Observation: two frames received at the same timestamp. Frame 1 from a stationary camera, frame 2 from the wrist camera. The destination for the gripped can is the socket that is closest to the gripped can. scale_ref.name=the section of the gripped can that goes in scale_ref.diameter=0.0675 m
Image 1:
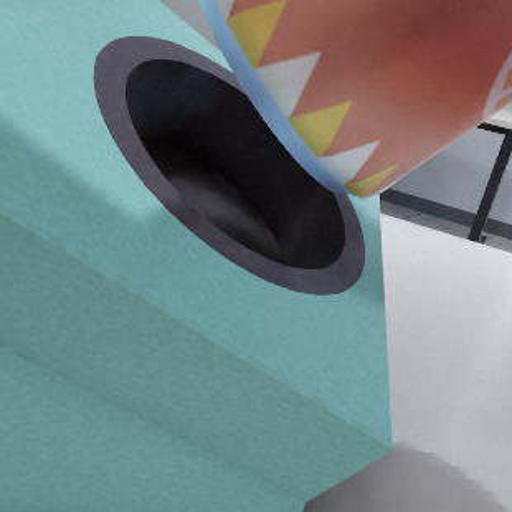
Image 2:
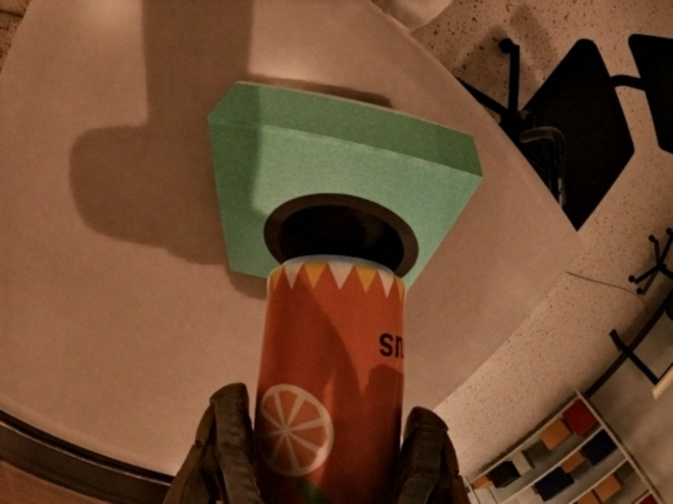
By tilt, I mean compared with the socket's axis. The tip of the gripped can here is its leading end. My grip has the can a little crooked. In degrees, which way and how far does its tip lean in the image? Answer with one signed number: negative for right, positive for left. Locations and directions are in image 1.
13°
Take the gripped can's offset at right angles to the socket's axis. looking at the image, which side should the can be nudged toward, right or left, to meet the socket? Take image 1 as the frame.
right
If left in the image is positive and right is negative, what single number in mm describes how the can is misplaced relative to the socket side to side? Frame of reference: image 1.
+5.2 mm
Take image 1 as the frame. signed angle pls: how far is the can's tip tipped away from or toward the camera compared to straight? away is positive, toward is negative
-10°
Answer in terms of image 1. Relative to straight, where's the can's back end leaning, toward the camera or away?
It's leaning away from the camera.
